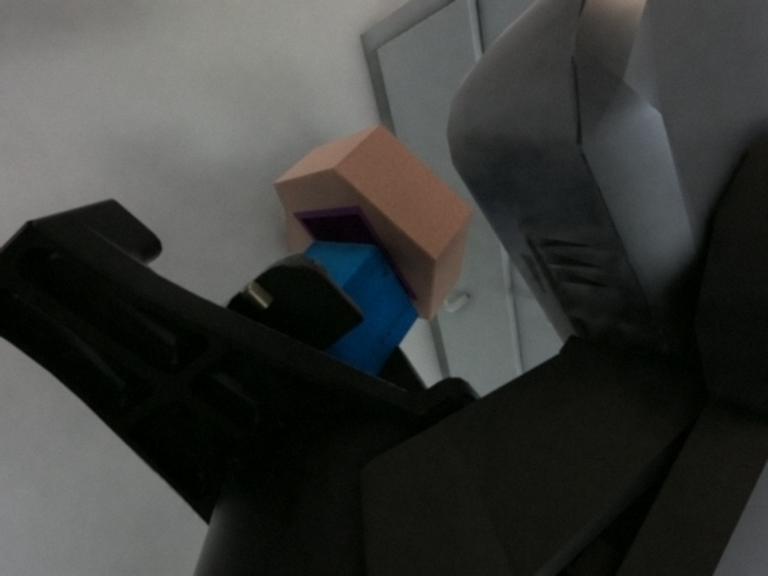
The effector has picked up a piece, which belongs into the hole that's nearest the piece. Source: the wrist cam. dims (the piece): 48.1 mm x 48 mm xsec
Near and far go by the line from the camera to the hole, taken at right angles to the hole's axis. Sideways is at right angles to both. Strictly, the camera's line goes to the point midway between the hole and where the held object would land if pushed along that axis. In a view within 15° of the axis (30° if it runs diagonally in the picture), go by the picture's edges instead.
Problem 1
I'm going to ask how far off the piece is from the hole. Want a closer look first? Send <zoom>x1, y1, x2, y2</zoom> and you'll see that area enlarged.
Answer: <zoom>260, 140, 480, 360</zoom>
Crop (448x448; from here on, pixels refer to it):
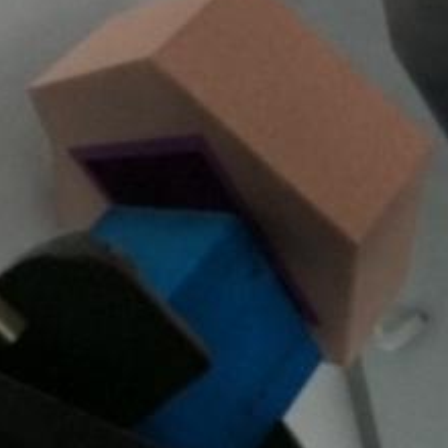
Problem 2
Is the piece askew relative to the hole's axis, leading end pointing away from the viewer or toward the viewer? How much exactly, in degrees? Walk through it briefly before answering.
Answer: If it were straight, the piece would be seen about 66° from end-on
It's seen about 66° from end-on
Its rear end leans 66 - 66 = 0°
Answer: 0 deg
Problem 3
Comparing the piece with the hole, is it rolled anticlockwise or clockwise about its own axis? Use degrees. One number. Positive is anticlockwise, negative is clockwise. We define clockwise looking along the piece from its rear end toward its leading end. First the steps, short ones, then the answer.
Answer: Across its leading end, its midline runs from [167, 207] to [259, 340]
Matched to the hole, that would run from [164, 207] to [262, 341]
So it's rolled about 3° clockwise
Answer: -3
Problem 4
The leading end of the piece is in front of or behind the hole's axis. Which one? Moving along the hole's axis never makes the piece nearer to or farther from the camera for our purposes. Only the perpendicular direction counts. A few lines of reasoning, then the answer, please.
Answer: Leading end at [216, 279], hole at [190, 234]
Gap along the axis ≈ 3.1 mm
Pushed straight in, it lands at [224, 270]
Its miss has a component of 5.3 px away from the viewer
Scale that way ≈ 1.67 px/mm
Offset = 5.3 / 1.67 = 3.2 mm
Answer: Behind
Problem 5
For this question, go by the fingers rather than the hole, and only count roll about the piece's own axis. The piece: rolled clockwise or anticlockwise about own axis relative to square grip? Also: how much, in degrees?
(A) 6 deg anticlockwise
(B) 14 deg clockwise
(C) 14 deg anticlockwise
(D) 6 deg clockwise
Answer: B
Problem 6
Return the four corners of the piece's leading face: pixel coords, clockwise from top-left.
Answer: [110, 203], [238, 211], [327, 357], [202, 326]
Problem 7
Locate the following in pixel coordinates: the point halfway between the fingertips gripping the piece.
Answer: [172, 356]
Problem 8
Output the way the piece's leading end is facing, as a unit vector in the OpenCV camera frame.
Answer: [0.55, -0.72, 0.41]
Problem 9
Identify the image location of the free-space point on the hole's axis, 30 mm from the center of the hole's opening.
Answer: [113, 323]
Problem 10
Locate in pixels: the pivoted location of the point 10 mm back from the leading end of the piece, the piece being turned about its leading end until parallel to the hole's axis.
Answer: [193, 307]
